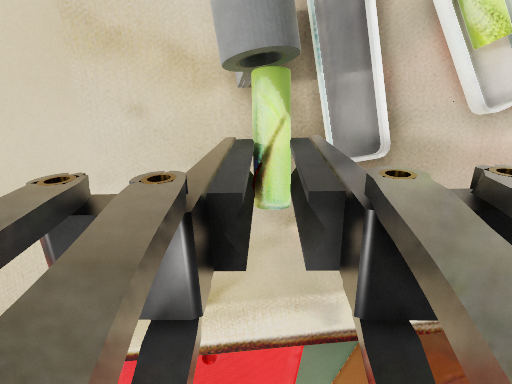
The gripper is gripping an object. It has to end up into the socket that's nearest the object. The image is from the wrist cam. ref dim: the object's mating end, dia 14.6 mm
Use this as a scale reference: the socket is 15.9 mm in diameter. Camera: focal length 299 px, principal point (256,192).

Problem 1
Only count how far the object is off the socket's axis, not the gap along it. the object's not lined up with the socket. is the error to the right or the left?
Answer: to the right
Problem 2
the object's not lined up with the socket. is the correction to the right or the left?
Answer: to the left
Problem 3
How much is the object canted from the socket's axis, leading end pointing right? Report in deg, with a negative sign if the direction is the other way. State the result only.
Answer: +8
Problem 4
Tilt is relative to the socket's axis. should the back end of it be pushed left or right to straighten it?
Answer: right
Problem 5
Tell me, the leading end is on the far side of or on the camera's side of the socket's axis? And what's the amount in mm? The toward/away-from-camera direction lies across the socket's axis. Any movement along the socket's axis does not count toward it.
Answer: 4.8 mm to the far side
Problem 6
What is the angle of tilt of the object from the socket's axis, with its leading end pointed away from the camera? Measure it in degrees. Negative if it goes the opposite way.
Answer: +1
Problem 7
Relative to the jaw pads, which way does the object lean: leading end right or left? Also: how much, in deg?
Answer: 0°
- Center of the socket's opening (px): (261,60)
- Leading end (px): (271,70)
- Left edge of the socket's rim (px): (239,64)
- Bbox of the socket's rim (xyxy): [239, 52, 282, 67]
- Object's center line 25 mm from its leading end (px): (271,138)
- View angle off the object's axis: 77°
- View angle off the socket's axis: 76°
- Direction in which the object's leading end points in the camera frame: [-0.02, -0.99, -0.15]
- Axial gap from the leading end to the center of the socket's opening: 3.0 mm
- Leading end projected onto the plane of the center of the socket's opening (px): (269,62)
